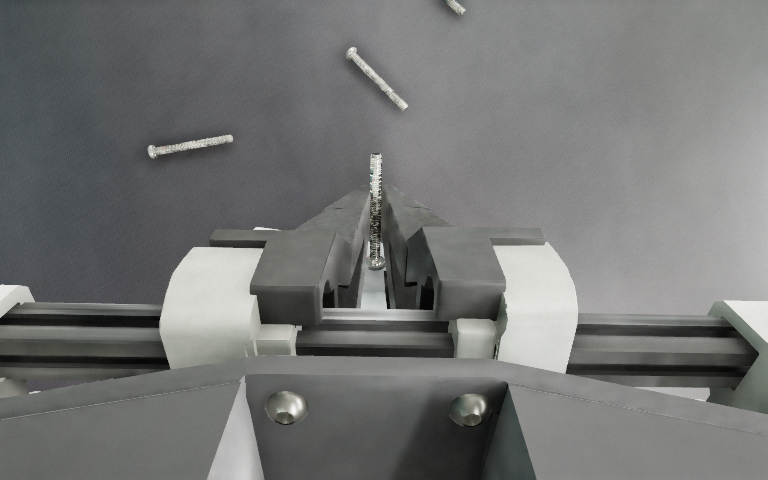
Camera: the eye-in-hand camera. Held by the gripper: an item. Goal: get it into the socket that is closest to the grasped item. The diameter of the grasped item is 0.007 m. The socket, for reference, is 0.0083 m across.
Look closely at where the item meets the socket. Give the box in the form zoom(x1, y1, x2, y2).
zoom(320, 180, 460, 320)
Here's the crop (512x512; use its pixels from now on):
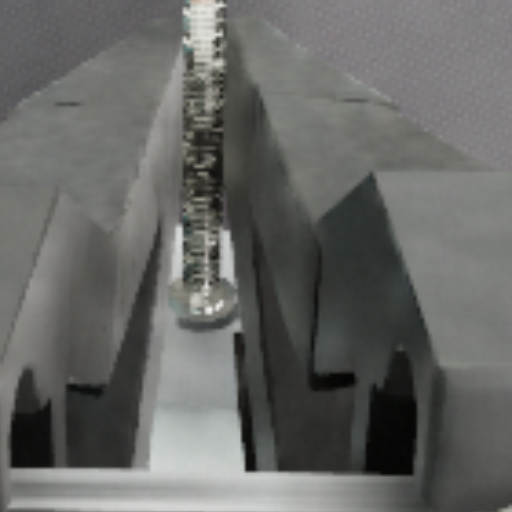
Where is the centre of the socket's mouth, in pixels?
(200, 310)
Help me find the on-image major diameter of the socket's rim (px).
79
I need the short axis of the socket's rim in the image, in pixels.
41
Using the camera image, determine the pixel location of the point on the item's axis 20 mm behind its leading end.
(203, 133)
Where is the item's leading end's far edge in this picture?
(201, 294)
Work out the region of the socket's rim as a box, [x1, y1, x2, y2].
[161, 290, 240, 331]
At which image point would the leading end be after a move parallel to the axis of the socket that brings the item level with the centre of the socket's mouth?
(200, 330)
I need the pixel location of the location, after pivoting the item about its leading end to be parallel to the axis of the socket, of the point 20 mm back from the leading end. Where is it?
(202, 135)
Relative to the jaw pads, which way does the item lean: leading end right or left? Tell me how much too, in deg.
0.7 degrees right
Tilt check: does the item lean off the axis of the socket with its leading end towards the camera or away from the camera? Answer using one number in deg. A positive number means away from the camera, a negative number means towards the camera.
-1.1
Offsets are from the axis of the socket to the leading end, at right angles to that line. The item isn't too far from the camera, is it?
No, it isn't.
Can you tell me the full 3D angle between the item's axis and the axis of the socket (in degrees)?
1.2
